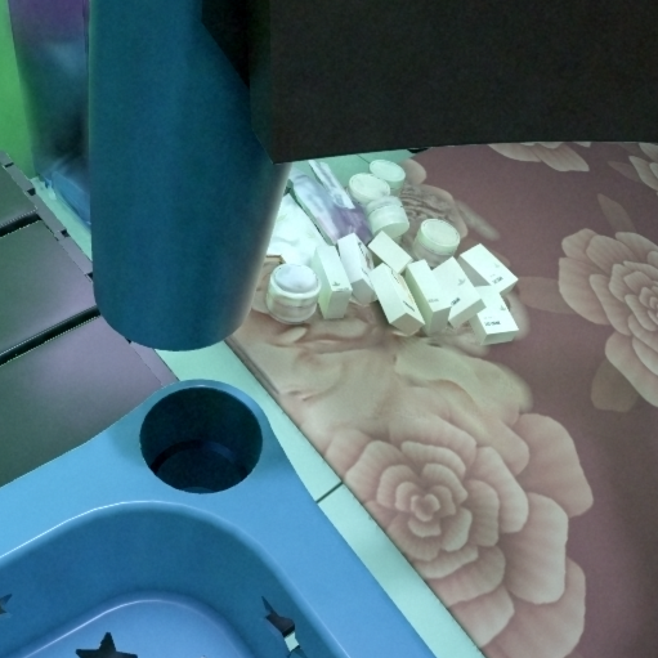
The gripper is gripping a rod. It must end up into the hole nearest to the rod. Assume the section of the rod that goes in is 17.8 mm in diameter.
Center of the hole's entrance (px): (201, 437)
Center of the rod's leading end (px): (172, 296)
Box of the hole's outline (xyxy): [139, 386, 262, 493]
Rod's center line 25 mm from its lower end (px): (198, 94)
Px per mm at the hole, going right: 6.3
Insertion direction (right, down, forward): [-0.09, 0.52, 0.85]
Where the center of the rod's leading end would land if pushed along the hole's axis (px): (173, 445)
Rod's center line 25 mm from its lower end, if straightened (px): (176, 95)

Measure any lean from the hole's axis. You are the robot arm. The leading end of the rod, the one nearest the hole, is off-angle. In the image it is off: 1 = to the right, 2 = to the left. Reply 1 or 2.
2

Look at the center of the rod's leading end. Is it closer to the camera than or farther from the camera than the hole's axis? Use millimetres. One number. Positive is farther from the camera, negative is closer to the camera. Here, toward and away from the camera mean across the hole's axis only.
-1.6

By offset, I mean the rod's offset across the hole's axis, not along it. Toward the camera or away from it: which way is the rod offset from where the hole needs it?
Toward

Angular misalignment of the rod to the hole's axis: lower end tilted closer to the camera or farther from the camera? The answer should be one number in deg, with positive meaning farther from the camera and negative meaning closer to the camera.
-1
